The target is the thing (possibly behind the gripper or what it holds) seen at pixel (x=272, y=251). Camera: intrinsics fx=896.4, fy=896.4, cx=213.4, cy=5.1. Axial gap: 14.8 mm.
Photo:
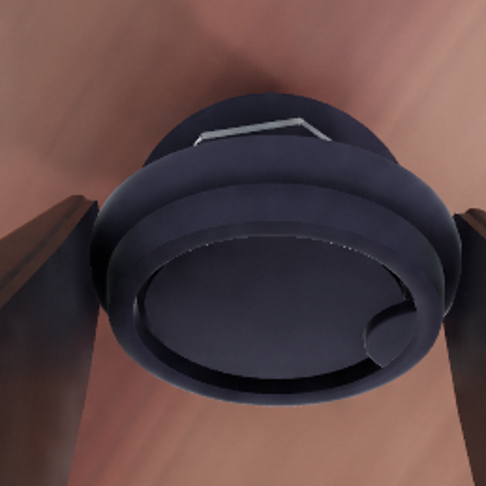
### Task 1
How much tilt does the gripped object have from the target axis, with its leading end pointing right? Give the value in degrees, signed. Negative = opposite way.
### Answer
-1

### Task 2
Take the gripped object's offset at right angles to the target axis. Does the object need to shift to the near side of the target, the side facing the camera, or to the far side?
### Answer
far

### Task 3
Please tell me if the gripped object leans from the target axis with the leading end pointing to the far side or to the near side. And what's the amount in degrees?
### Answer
Near side, 35°
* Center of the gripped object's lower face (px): [272, 259]
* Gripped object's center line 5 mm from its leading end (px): [273, 304]
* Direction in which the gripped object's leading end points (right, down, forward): [0.04, -0.63, 0.78]
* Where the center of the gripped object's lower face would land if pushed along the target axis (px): [273, 214]
